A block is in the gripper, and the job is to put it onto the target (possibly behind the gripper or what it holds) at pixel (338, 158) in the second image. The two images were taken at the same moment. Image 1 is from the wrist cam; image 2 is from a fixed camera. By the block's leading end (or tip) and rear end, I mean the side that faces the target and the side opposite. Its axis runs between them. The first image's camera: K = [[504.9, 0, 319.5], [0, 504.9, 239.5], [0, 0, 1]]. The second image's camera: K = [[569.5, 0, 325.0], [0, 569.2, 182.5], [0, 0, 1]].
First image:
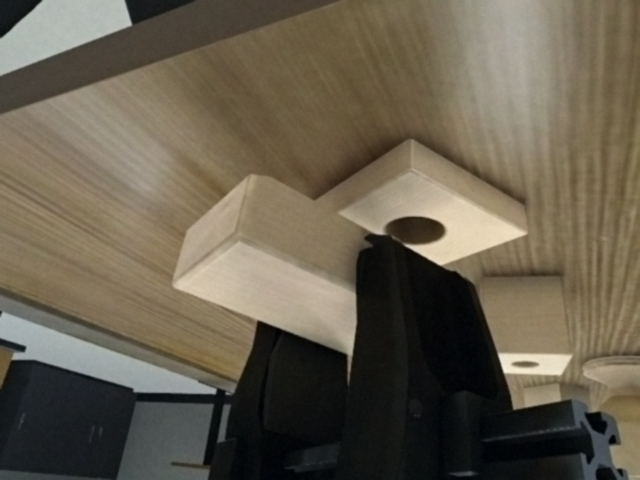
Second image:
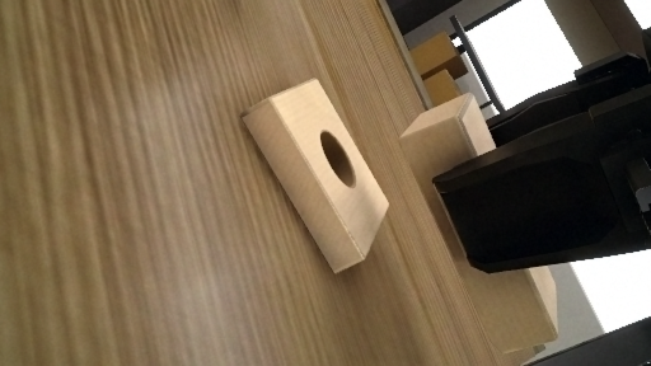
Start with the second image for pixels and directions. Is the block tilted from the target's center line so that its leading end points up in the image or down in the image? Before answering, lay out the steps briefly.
Leading end at [454, 230]
10 mm back along its center line: [491, 217]
If it were straight, that would be at [490, 214]
The difference has a component of 3.3 px down in the image
At about 3.93 px/mm, that's 3.3 / 3.93 = 0.8 mm
Its rear end leans asin(0.8 / 10) = 5° that way, so its leading end points up in the image
Final answer: up
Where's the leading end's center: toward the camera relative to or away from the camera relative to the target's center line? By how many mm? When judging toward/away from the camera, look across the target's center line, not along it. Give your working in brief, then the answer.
The second image: leading end at [454, 230], target at [338, 158]
The first image: leading end at [329, 253], target at [414, 231]
Let g be the gap along the axis, d the offset away from the second image's camera, and s the offset downward in the second image
s ≈ 31.1 mm
In the second image it looks 18.0 mm out along the axis: 0.95 g + 0.31 d - 0.03 s = 18.0
In the first image it looks -19.6 mm across the axis (right is positive): -0.83 d - 0.55 s = -19.6
Solving: g = 18.9 mm, d = 3.0 mm
Final answer: 3.0 mm away
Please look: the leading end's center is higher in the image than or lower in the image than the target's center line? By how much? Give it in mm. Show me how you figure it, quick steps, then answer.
Leading end at [454, 230], target at [338, 158]
Gap along the axis ≈ 19.0 mm
Pushed straight on, it lands at [391, 258]
Its miss has a component of 113.1 px down in the image
Scale that way ≈ 3.64 px/mm
Offset = 113.1 / 3.64 = 31.1 mm
Final answer: 31.1 mm lower
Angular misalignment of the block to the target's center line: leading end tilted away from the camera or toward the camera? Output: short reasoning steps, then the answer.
Leading end at [454, 230]
10 mm back along its center line: [491, 217]
If it were straight, that would be at [490, 214]
The difference has a component of 0.4 px toward the camera
At about 0.65 px/mm, that's 0.4 / 0.65 = 0.6 mm
Its rear end leans asin(0.6 / 10) = 3° that way, so its leading end points away from the camera
Final answer: away
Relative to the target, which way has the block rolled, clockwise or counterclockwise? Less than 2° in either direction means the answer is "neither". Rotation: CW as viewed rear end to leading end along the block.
neither
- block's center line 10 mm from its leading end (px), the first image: [325, 291]
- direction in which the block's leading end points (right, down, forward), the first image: [0.10, -0.84, 0.54]
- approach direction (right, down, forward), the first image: [0.10, -0.89, 0.44]
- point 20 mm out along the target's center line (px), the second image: [402, 124]
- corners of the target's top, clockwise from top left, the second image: [268, 95], [316, 75], [390, 205], [366, 262]
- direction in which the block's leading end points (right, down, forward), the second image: [-0.84, 0.35, 0.42]
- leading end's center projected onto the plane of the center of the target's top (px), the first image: [336, 186]
